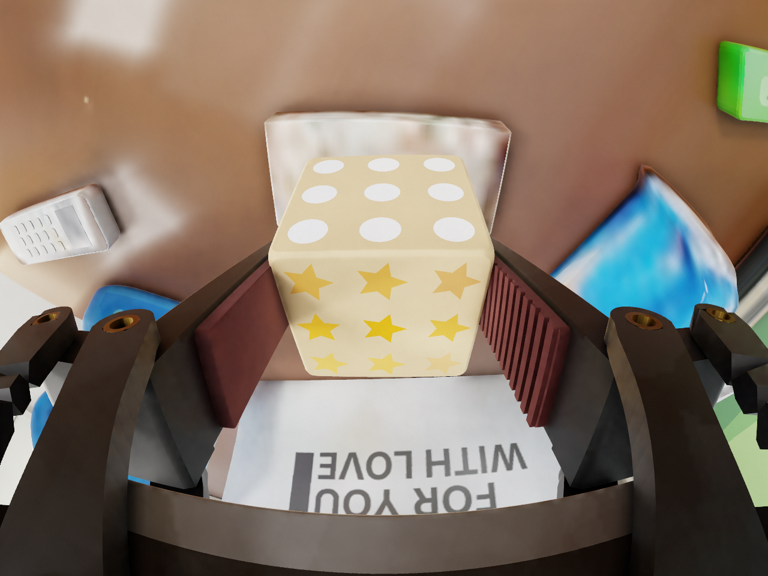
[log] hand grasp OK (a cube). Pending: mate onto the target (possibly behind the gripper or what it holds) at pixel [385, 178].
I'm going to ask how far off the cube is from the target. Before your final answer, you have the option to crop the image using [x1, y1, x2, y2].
[200, 30, 600, 430]
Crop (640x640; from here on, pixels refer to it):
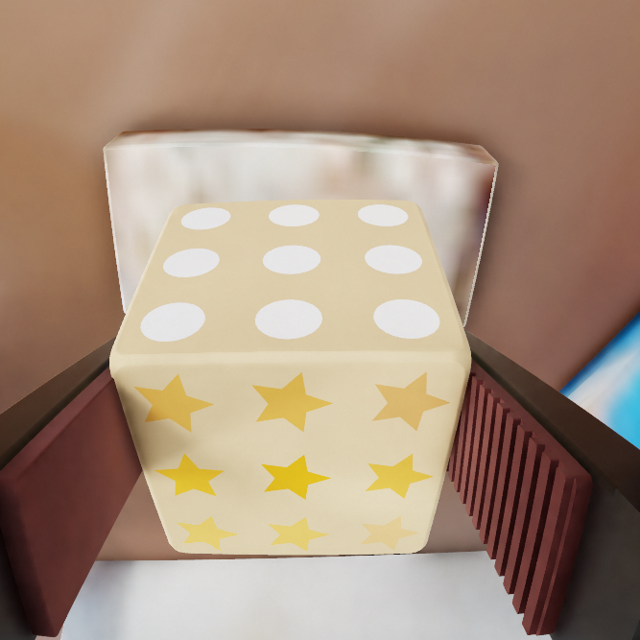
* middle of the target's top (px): x=297, y=237
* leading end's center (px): x=298, y=299
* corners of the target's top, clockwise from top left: x=100, y=146, x=500, y=161, x=466, y=329, x=122, y=315
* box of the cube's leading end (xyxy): [171, 198, 419, 384]
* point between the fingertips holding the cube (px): x=293, y=376
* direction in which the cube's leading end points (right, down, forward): [0.02, -0.71, 0.71]
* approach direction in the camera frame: [0.03, -0.65, 0.76]
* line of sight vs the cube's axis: 34°
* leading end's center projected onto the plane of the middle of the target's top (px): x=301, y=239
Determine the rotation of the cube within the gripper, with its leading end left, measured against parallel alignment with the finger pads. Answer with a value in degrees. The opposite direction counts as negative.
-1
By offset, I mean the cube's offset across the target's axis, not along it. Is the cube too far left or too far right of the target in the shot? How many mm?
Right, 1.2 mm
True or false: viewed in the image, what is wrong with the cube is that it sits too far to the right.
True
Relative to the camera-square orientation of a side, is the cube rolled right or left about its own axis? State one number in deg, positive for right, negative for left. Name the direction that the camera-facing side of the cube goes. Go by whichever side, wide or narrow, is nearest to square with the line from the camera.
-3
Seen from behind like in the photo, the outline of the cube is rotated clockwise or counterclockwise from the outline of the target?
counterclockwise
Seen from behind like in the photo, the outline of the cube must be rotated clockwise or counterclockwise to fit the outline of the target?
clockwise
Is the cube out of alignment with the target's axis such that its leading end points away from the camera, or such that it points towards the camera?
towards
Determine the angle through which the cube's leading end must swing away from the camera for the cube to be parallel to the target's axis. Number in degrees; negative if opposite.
4
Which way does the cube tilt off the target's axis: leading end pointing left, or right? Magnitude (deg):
left, 1°
